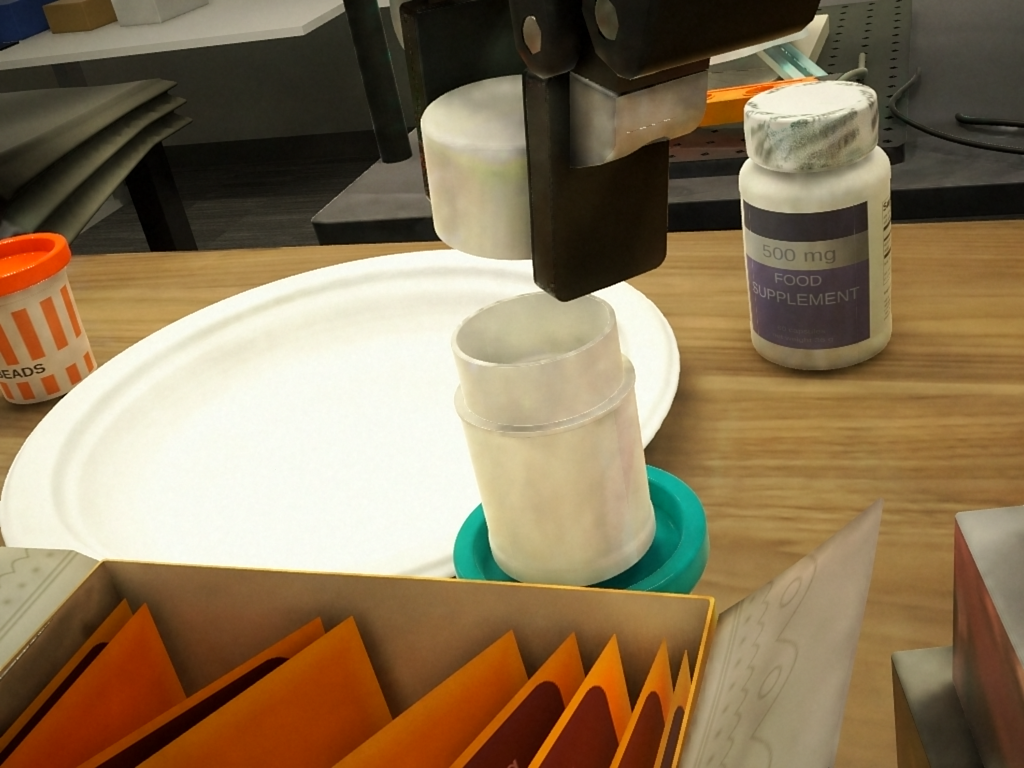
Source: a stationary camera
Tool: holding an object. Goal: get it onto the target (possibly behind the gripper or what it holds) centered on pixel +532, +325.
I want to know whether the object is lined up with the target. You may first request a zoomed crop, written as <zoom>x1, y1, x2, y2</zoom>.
<zoom>290, 30, 670, 410</zoom>
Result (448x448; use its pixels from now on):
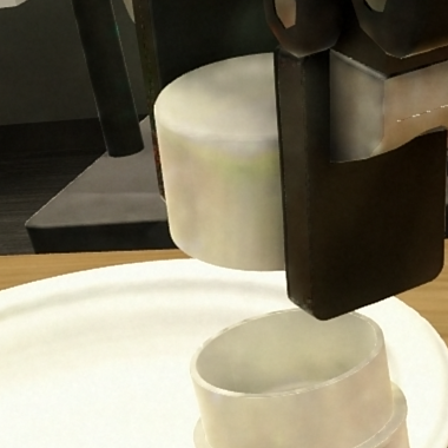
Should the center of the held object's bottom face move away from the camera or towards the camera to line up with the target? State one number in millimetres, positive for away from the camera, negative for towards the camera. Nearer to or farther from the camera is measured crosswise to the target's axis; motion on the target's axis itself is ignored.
-4.1
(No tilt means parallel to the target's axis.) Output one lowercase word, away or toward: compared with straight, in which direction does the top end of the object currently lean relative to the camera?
toward
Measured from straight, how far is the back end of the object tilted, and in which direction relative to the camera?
6°, toward the camera
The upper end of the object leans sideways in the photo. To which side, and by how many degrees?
Right, 5°
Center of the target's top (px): (285, 347)
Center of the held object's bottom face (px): (281, 219)
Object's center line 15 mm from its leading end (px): (273, 122)
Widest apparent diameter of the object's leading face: 224 px
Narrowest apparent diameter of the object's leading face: 100 px
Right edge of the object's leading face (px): (393, 206)
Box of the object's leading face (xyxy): [170, 171, 393, 273]
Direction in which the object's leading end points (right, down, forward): [0.09, 0.82, 0.57]
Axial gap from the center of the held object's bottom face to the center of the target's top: 18.7 mm
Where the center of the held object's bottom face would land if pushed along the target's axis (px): (302, 332)
